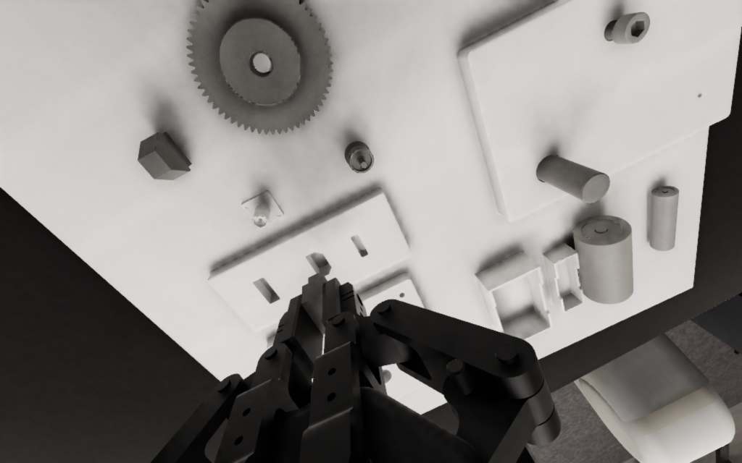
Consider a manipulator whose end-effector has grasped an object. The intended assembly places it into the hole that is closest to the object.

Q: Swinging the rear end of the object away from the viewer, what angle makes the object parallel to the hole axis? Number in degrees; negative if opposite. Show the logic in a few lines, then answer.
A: Leading end at (322, 285)
10 mm back along its center line: (322, 296)
If it were straight, that would be at (323, 297)
The difference has a component of 1.2 px toward the viewer
At about 1.53 px/mm, that's 1.2 / 1.53 = 0.8 mm
Its rear end leans asin(0.8 / 10) = 5° that way, so its leading end points away from the viewer
Answer: 5
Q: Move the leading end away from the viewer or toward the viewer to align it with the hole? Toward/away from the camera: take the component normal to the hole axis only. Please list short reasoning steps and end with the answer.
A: Leading end at (322, 285), hole at (319, 264)
Gap along the axis ≈ 24.7 mm
Pushed straight in, it lands at (319, 262)
Its miss has a component of 2.3 px toward the viewer
Scale that way ≈ 1.37 px/mm
Offset = 2.3 / 1.37 = 1.7 mm
Answer: Away
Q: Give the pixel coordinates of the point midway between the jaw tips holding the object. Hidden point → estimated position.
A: (323, 309)
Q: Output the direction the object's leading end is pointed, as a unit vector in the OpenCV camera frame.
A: [-0.16, -0.38, 0.91]
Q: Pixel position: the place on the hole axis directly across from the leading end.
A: (321, 288)
